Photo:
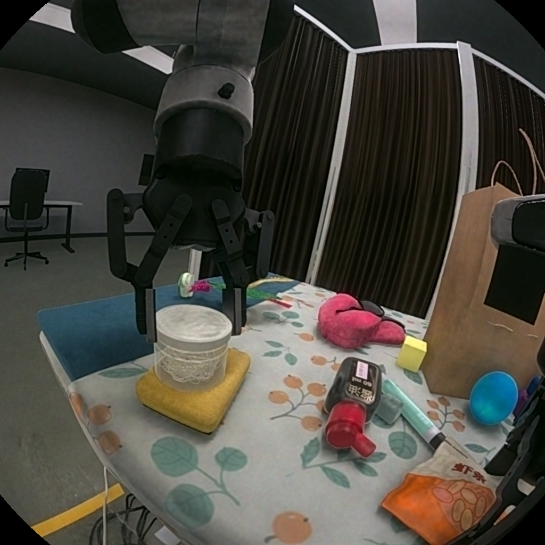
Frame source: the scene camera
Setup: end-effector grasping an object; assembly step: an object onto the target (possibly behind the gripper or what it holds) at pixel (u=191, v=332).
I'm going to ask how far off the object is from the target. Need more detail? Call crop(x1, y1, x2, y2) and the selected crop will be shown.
crop(130, 260, 270, 400)
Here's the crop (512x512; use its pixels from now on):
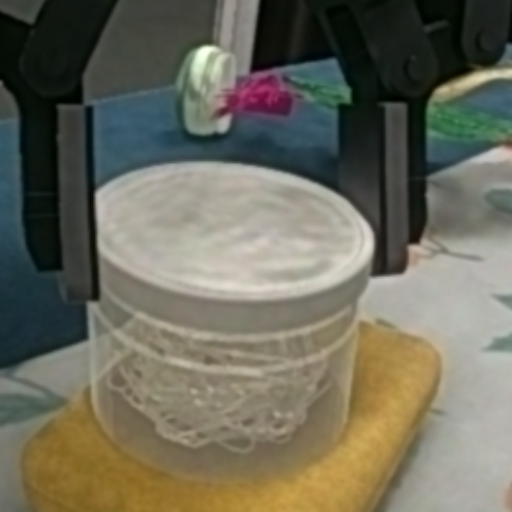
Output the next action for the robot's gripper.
It's lined up and straight, so slide it straight on.
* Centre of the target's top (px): (226, 264)
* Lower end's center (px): (227, 253)
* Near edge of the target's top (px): (222, 340)
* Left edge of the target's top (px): (93, 249)
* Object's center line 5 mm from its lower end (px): (228, 232)
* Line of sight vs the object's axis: 61.1°
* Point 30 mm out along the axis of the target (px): (237, 132)
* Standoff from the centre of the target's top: 2.6 mm
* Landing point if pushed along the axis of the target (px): (226, 264)
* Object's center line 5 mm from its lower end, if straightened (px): (228, 232)
